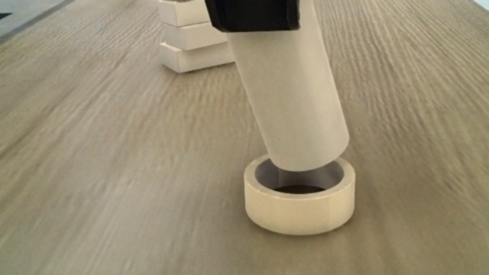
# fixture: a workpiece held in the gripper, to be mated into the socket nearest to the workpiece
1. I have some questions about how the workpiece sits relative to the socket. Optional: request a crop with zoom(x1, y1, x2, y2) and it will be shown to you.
zoom(160, 0, 420, 260)
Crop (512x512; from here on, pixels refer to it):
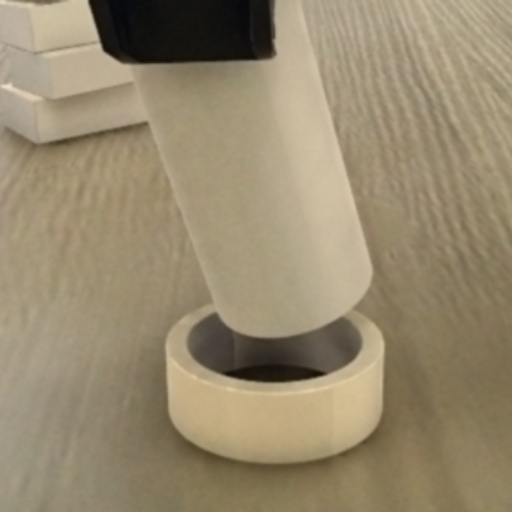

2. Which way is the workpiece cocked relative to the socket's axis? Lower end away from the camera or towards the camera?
away

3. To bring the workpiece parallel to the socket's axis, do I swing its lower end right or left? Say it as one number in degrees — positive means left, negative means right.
15

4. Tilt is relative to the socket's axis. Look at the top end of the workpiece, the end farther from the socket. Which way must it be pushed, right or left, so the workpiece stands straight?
Right

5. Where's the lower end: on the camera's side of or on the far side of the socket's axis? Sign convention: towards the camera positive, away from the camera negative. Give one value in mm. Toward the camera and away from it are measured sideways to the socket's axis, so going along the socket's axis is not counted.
2

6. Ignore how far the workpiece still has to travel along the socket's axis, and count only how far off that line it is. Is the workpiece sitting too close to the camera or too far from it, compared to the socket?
Too close

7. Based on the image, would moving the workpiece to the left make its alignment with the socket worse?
No

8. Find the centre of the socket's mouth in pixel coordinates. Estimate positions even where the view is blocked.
[274, 338]

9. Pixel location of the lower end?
[293, 287]

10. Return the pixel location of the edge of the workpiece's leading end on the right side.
[372, 270]

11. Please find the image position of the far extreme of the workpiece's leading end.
[289, 244]

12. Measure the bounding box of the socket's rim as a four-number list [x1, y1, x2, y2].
[186, 301, 362, 381]

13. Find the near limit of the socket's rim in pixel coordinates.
[273, 381]

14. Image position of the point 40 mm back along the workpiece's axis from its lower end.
[232, 94]

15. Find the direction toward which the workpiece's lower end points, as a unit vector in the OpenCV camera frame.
[0.31, 0.80, 0.52]

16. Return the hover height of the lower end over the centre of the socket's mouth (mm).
12 mm

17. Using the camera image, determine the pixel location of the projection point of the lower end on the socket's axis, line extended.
[273, 282]

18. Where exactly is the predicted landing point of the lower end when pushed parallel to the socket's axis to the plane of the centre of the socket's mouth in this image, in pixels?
[293, 344]

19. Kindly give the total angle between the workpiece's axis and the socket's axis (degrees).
18 deg
